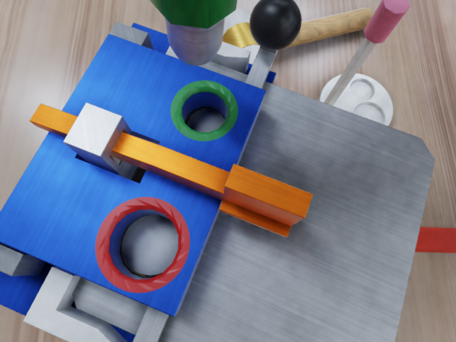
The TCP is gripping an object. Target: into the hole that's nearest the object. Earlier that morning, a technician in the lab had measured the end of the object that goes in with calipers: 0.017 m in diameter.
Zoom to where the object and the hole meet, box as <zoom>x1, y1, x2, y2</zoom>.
<zoom>120, 0, 320, 200</zoom>
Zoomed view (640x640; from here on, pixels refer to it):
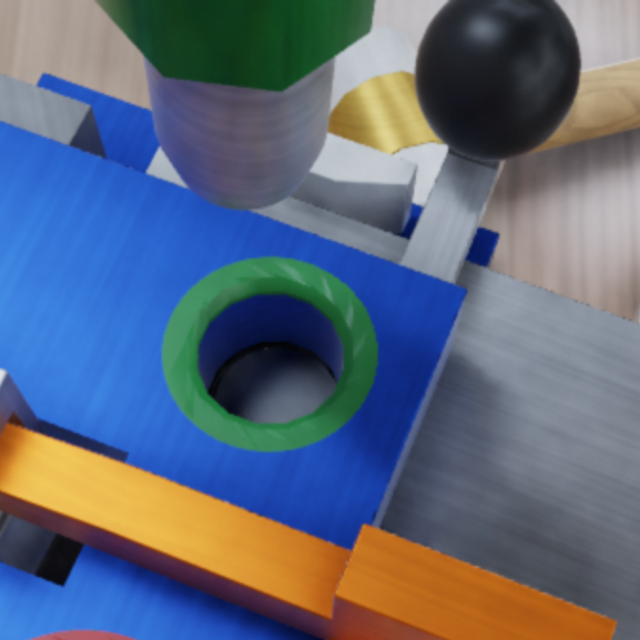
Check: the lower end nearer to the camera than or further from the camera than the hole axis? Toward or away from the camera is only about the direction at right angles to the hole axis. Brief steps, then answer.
Lower end at x=242, y=148, hole at x=270, y=351
Gap along the axis ≈ 27.3 mm
Pushed straight in, it lands at x=256, y=289
Its miss has a component of 62.6 px further from the camera
Scale that way ≈ 7.08 px/mm
Offset = 62.6 / 7.08 = 8.8 mm
Answer: Further
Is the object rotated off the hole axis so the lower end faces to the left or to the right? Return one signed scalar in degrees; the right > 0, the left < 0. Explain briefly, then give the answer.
Lower end at x=242, y=148
10 mm back along its center line: x=240, y=82
If it were straight, that would be at x=234, y=77
The difference has a component of 5.3 px to the right
At about 10.82 px/mm, that's 5.3 / 10.82 = 0.5 mm
Its upper end leans asin(0.5 / 10) = 3° that way, so its lower end points to the left
Answer: -3
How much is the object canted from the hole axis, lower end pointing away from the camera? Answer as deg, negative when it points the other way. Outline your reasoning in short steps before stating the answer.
Lower end at x=242, y=148
10 mm back along its center line: x=240, y=82
If it were straight, that would be at x=234, y=77
The difference has a component of 5.3 px nearer to the camera
At about 8.94 px/mm, that's 5.3 / 8.94 = 0.6 mm
Its upper end leans asin(0.6 / 10) = 3° that way, so its lower end points further from the camera
Answer: +3
